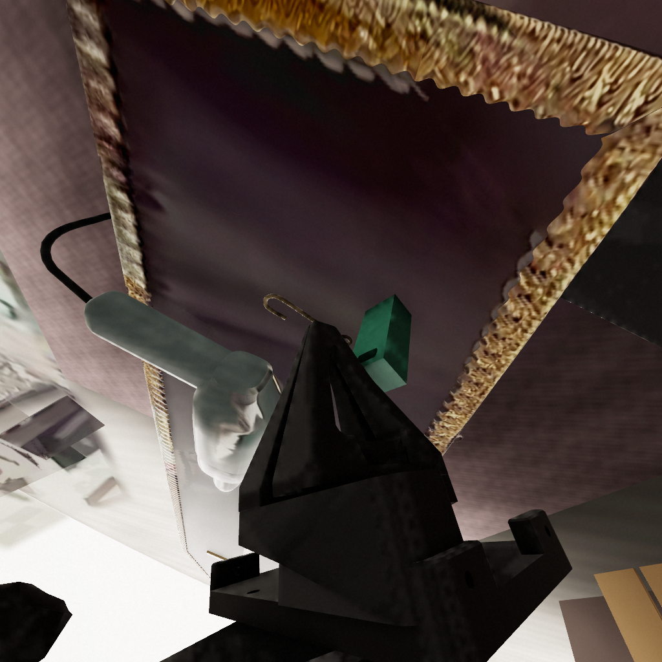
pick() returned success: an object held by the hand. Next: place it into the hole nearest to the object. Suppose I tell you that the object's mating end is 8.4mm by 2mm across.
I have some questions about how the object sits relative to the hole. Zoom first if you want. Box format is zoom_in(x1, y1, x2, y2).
zoom_in(310, 320, 410, 420)
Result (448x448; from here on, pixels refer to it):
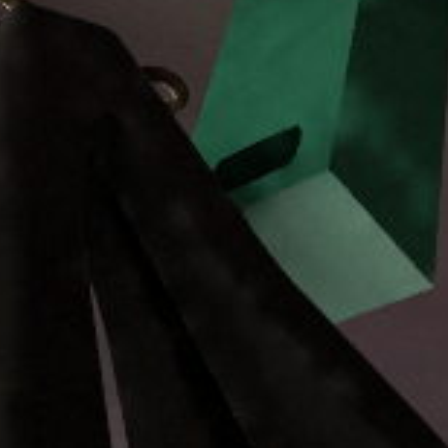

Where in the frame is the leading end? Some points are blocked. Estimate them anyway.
x=181, y=109

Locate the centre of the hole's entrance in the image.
x=253, y=162

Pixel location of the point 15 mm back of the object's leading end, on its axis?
x=80, y=47

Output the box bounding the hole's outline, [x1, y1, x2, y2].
[206, 126, 301, 199]

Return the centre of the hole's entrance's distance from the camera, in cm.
15.3 cm

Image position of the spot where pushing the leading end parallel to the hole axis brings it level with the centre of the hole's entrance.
x=236, y=168

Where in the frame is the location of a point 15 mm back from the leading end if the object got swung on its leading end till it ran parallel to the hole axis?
x=99, y=20

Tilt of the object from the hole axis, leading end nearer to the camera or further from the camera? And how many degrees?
4° further

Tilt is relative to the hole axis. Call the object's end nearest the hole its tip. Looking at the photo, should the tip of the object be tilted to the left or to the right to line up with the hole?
To the left.

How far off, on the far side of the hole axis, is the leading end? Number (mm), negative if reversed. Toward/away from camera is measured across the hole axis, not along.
2

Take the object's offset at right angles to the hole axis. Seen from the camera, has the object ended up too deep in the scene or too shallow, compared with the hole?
Too deep

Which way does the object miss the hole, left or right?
left

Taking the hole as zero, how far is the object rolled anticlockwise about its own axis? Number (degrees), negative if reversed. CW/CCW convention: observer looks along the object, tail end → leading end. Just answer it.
-1

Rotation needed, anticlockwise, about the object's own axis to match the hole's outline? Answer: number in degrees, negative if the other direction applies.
1
